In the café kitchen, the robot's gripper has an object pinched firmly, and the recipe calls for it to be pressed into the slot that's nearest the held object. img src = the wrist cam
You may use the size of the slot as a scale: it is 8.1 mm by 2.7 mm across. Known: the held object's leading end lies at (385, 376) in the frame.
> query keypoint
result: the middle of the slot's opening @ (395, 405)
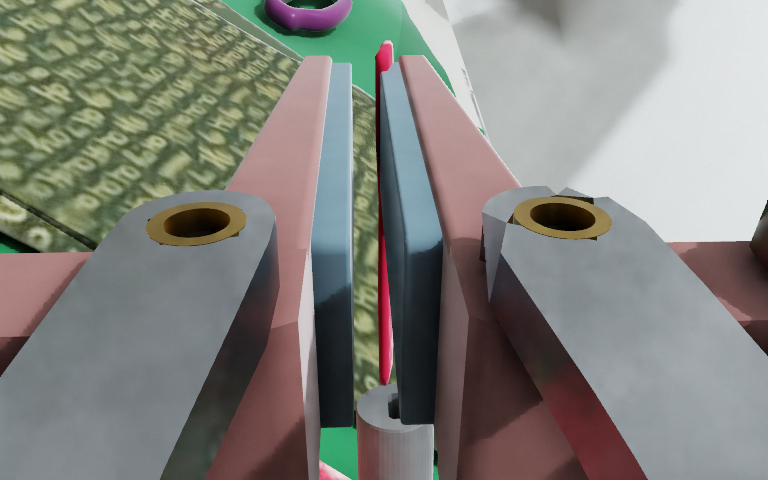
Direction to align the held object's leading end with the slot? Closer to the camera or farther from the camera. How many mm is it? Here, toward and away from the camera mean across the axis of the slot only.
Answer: Closer, 4.6 mm
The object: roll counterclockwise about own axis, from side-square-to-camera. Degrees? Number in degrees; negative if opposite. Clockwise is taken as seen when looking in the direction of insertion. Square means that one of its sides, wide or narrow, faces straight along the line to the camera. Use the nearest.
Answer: -10
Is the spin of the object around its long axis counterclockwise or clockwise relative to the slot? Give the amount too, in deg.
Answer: Clockwise, 12 degrees
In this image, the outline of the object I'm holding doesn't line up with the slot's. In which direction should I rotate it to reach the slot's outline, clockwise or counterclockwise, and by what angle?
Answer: Counterclockwise, 12°.
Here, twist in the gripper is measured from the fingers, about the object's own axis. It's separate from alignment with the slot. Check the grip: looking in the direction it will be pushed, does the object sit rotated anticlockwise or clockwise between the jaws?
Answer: It sits rotated clockwise between the jaws.
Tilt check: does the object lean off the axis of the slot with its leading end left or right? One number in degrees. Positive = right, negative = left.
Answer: -1
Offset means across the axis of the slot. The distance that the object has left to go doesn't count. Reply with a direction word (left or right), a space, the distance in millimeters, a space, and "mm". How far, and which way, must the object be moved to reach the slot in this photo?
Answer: right 1.7 mm
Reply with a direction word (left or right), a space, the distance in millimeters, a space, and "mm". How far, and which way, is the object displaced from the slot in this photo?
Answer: left 1.7 mm
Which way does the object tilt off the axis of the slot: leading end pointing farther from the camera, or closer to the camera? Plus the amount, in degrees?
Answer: Farther, 4 degrees
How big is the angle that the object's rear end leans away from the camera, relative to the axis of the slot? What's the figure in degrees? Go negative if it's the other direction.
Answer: -4
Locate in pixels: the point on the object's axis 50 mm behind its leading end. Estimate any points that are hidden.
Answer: (386, 122)
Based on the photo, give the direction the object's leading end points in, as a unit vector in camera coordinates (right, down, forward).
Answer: [0.00, 0.90, 0.44]
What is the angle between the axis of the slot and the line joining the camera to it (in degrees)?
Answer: 55 degrees
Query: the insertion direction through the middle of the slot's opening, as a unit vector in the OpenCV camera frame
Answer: [0.01, 0.93, 0.36]
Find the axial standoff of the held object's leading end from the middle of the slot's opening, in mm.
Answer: 3.3 mm
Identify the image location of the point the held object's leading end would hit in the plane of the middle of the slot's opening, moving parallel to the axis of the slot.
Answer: (386, 391)
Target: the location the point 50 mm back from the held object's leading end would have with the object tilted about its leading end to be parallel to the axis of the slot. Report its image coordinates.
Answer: (382, 116)
